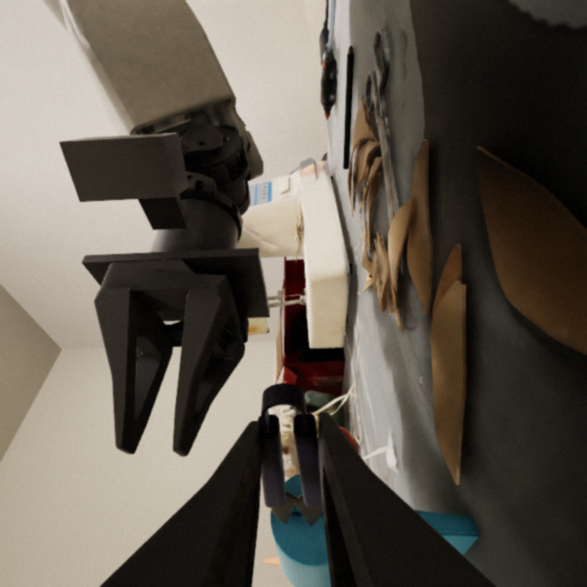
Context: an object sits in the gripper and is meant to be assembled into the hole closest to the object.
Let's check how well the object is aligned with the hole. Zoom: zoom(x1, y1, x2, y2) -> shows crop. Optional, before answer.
zoom(230, 430, 360, 560)
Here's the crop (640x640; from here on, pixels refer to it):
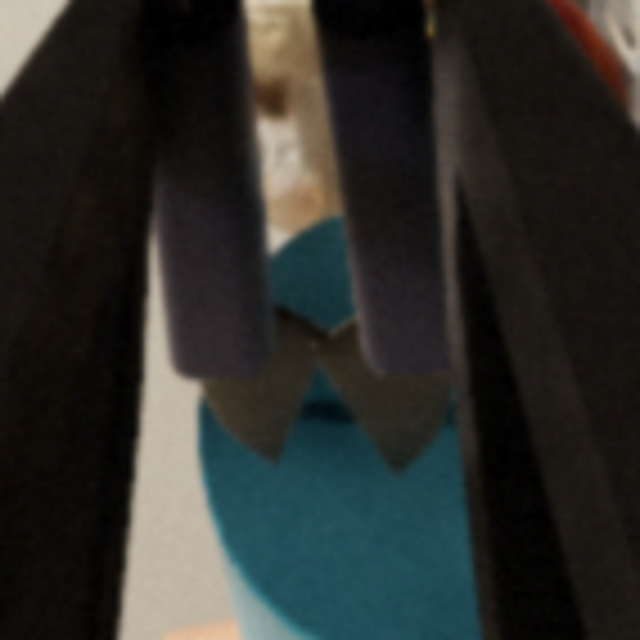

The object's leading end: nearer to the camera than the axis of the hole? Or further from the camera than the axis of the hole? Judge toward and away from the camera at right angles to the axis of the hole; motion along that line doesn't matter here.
nearer

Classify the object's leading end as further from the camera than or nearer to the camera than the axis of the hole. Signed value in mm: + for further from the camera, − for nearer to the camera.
-5.4
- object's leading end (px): [335, 470]
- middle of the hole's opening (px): [402, 412]
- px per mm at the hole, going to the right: 10.3
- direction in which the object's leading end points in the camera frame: [0.05, 0.78, 0.62]
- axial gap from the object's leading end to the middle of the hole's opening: 3.0 mm
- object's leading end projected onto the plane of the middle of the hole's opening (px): [336, 482]
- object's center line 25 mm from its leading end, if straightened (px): [323, 363]
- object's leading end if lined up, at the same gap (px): [402, 400]
